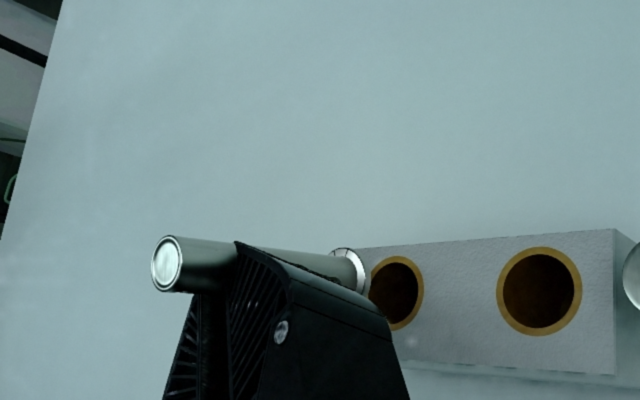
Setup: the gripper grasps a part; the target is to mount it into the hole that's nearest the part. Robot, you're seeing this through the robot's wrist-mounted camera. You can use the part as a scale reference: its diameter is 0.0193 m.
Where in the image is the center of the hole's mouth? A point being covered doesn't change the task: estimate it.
[392, 292]

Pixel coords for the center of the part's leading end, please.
[347, 279]

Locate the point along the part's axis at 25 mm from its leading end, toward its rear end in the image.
[286, 274]

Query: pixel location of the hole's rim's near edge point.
[416, 300]

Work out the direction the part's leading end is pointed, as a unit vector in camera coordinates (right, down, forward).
[0.70, 0.15, 0.70]

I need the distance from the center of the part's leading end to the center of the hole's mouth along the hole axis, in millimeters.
23.0

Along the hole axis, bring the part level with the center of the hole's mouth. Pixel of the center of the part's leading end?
[393, 293]

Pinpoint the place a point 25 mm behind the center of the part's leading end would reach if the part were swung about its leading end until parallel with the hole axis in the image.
[288, 261]

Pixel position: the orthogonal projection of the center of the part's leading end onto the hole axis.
[346, 278]

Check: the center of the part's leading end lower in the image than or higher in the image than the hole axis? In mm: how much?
0.2 mm lower

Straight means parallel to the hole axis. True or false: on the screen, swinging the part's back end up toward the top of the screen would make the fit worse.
False

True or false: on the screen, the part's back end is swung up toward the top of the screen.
False

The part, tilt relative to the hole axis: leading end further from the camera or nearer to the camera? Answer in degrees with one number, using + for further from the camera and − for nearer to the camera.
2
